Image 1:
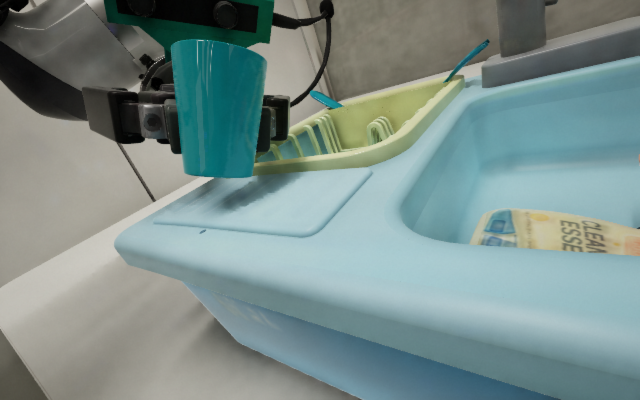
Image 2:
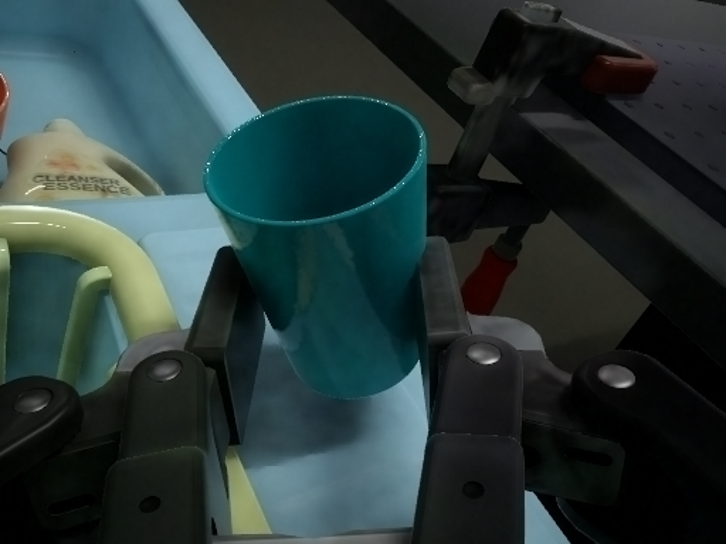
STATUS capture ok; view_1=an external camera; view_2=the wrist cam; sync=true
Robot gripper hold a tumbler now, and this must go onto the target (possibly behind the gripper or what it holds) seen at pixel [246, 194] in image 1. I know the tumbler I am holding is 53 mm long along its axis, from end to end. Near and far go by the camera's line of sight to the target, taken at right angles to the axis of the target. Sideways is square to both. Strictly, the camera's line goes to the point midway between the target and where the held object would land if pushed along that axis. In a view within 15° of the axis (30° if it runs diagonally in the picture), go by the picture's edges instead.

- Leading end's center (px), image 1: (219, 175)
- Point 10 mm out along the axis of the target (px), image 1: (238, 176)
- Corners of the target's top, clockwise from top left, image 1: (147, 219), (218, 178), (377, 162), (309, 229)
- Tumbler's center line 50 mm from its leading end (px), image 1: (221, 64)
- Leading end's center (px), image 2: (357, 346)
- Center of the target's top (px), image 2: (306, 382)
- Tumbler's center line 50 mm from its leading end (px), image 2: (316, 167)
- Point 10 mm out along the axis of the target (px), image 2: (318, 354)
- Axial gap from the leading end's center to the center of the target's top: 15 mm
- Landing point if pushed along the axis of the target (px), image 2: (338, 387)
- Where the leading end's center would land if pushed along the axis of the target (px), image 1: (232, 201)
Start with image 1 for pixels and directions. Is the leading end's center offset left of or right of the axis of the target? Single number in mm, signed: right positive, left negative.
-8
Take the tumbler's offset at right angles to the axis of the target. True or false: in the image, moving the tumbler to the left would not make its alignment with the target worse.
False
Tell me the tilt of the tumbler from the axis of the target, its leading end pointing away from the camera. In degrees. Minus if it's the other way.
-6.4
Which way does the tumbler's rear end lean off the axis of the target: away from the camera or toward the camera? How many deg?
Away, 6.4 degrees
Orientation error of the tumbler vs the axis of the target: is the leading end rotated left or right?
Left
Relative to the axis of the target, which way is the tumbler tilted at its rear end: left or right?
Right
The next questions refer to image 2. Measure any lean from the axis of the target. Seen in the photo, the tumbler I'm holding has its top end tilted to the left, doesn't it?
Yes
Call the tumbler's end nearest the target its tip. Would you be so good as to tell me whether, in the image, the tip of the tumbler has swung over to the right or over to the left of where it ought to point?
It has swung 24.5° over to the right.
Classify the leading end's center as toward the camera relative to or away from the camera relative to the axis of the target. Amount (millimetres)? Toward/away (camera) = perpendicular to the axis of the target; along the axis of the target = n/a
Away, 3 mm
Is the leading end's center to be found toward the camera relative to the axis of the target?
No
